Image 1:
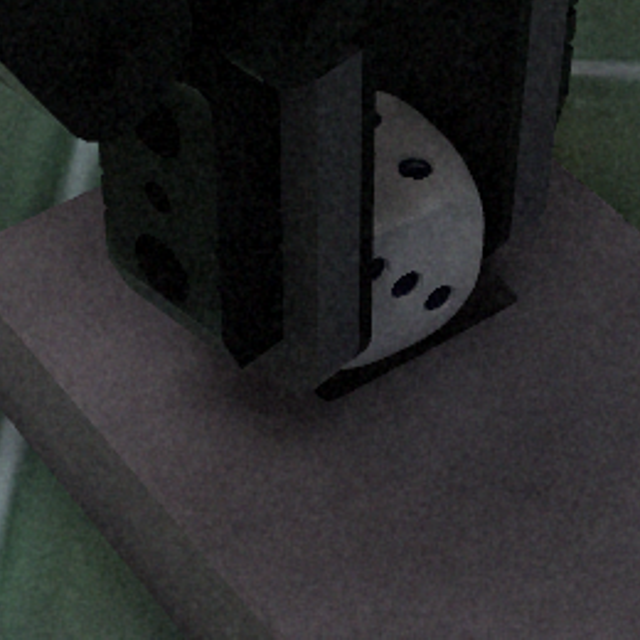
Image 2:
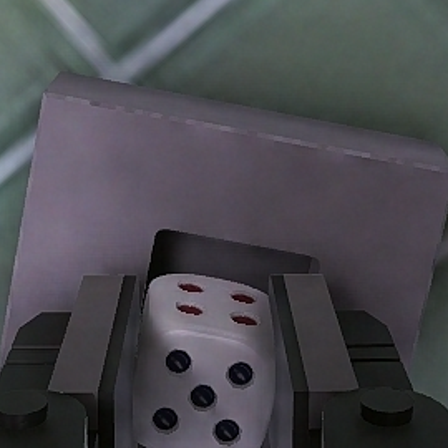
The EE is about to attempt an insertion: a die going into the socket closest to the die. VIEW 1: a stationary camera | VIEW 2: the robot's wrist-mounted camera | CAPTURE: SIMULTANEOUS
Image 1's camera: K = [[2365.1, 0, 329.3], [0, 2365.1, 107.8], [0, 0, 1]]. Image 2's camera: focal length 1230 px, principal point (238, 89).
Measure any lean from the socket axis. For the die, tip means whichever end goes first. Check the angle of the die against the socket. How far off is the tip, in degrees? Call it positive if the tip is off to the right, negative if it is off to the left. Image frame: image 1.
-2.7°
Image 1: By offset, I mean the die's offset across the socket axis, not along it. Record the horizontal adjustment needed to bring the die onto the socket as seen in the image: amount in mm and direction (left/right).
0.7 mm right
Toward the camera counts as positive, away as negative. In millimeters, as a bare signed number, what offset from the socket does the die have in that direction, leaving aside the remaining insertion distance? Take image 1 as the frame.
3.0
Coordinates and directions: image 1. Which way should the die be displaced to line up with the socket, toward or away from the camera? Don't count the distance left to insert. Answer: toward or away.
away
